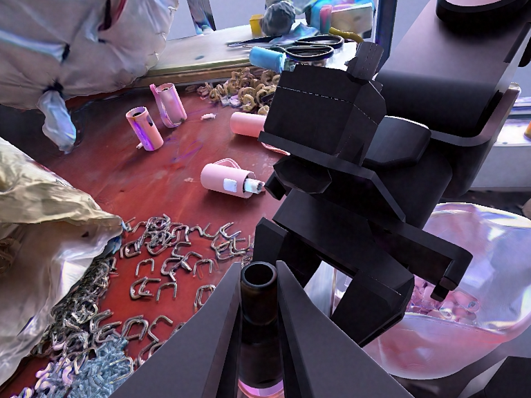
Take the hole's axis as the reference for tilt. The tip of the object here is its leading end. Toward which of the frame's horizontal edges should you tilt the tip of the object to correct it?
Toward the top edge
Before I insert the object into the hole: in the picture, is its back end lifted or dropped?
Lifted
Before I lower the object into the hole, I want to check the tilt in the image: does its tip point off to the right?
No
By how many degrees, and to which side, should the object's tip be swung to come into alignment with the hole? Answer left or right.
9 degrees, right
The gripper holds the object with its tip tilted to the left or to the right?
The tip is tilted to the left.
